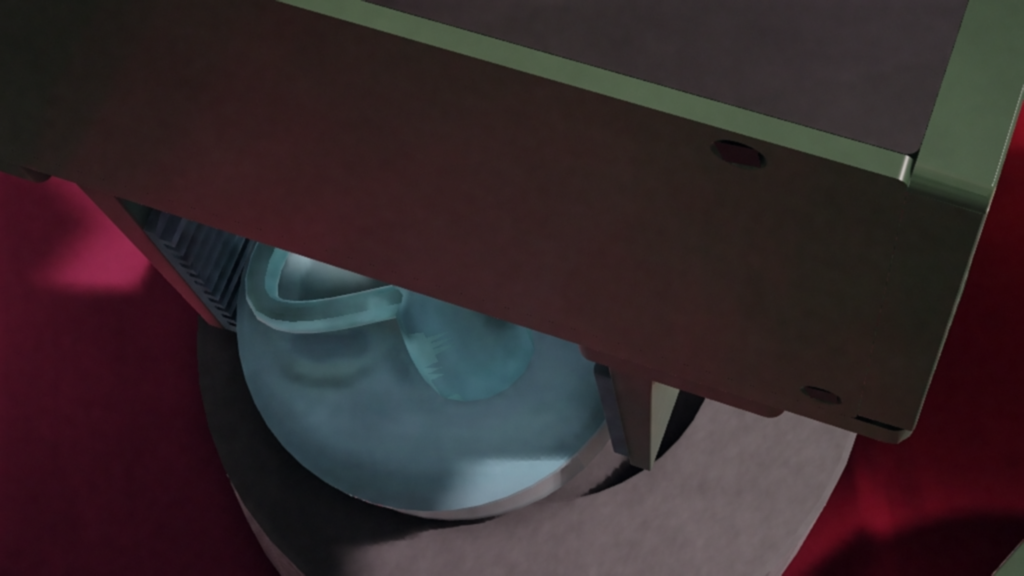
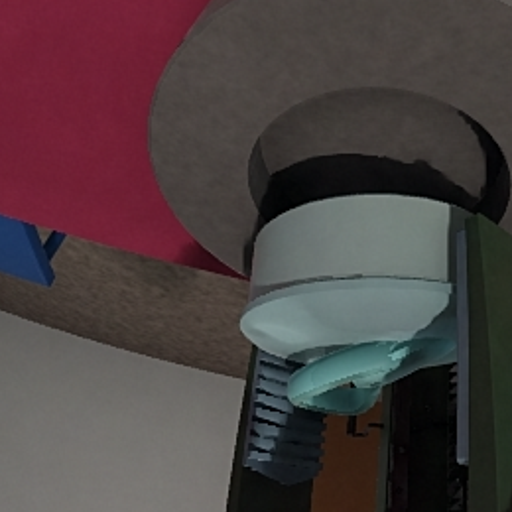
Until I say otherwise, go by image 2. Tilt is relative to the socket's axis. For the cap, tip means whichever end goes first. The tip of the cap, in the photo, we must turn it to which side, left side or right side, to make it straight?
right

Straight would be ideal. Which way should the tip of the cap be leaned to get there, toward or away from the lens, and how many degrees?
Away from the lens, 11°

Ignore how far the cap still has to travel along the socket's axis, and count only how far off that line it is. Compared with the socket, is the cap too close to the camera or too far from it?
Too far

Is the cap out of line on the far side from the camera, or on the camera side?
On the far side from the camera, 14 mm.

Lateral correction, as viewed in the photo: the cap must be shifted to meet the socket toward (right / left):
Left

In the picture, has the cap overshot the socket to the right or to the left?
It has overshot to the right.
